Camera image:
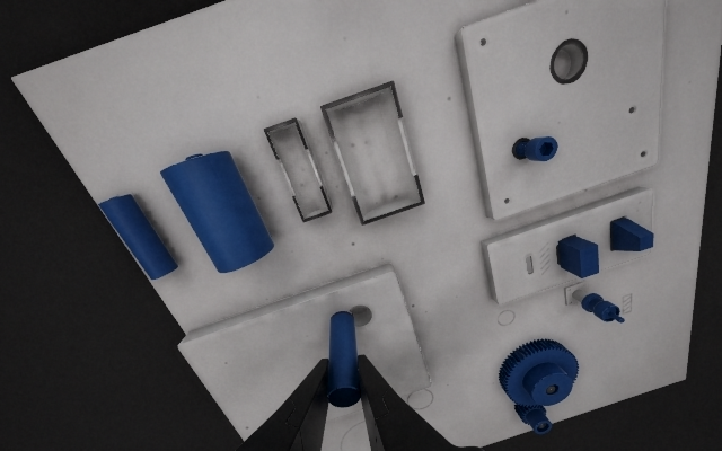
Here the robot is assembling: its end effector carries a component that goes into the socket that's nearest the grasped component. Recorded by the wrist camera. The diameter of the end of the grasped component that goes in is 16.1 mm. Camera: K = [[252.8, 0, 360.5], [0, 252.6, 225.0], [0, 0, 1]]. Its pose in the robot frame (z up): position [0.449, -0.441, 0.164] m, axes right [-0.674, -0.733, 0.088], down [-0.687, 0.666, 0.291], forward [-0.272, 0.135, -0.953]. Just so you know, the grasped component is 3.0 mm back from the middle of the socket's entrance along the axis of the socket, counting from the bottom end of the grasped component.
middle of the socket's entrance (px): x=359, y=316
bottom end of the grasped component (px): x=342, y=320
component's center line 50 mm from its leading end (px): x=344, y=398
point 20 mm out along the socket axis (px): x=362, y=337
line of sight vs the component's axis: 45 deg
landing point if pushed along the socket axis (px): x=342, y=317
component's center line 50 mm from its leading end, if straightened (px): x=344, y=388
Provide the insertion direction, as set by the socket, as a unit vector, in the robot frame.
[0.00, 0.00, -1.00]
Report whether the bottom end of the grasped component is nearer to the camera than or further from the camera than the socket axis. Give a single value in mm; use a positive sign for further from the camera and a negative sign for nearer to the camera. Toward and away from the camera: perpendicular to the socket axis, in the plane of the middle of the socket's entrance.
-0.7
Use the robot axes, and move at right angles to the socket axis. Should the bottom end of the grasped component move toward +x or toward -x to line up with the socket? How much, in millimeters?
-x, 7.9 mm
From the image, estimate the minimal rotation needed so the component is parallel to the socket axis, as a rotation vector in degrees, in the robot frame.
[5, 5, 0]
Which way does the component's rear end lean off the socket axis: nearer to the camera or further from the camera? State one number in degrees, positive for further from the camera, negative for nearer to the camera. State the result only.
7
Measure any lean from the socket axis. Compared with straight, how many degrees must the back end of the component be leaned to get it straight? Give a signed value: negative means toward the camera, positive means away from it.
-7°
